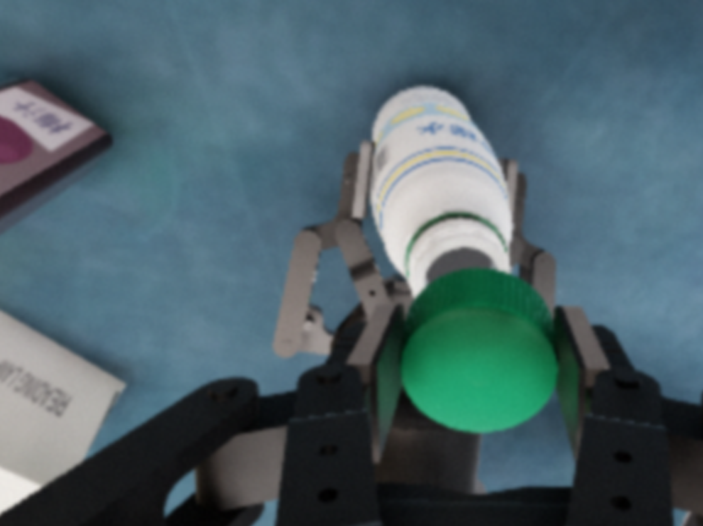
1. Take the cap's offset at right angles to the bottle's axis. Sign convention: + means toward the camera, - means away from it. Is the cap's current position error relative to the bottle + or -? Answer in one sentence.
The error is +.
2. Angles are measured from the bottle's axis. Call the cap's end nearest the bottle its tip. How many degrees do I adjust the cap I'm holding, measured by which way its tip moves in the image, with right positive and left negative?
-10°
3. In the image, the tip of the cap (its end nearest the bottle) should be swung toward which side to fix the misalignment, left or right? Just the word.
left
